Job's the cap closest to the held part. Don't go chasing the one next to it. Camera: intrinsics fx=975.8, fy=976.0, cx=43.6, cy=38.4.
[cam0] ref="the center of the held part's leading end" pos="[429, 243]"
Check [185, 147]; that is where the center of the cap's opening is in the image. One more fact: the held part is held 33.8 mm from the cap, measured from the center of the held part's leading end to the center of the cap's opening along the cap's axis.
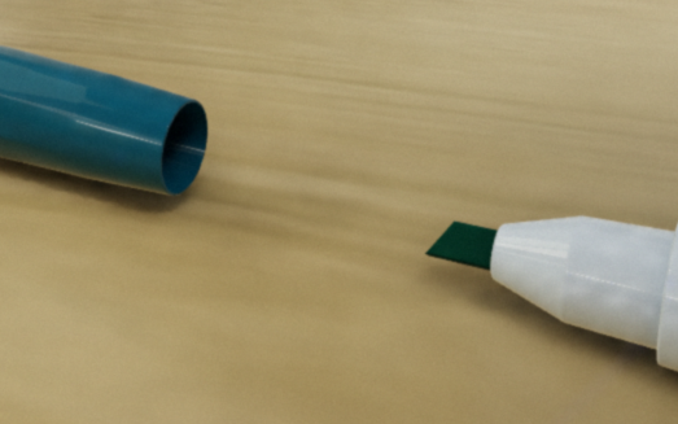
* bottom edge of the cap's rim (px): [173, 193]
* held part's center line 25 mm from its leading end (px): [673, 300]
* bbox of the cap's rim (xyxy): [161, 102, 206, 193]
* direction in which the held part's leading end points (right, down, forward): [-0.79, -0.11, 0.60]
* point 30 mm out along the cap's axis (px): [402, 203]
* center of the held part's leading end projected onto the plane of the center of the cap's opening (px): [182, 175]
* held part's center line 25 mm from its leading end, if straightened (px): [671, 310]
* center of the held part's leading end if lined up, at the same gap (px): [434, 211]
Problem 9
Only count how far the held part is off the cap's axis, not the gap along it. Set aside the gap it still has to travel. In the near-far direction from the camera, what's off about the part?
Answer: It's too far from the camera.
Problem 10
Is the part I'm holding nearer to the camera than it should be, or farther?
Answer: It's farther than it should be.
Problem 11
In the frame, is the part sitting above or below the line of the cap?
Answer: Below
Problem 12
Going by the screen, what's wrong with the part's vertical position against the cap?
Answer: It's low
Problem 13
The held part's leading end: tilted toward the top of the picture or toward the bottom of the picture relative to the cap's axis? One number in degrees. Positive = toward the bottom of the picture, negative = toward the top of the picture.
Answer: 2
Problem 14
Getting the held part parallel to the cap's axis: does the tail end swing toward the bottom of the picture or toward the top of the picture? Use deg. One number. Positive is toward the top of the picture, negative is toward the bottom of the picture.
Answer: -2
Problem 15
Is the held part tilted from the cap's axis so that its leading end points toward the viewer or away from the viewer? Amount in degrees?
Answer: away, 2°
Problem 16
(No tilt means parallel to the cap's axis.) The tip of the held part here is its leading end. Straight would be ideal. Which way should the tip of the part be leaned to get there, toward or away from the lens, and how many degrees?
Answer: Toward the lens, 2°
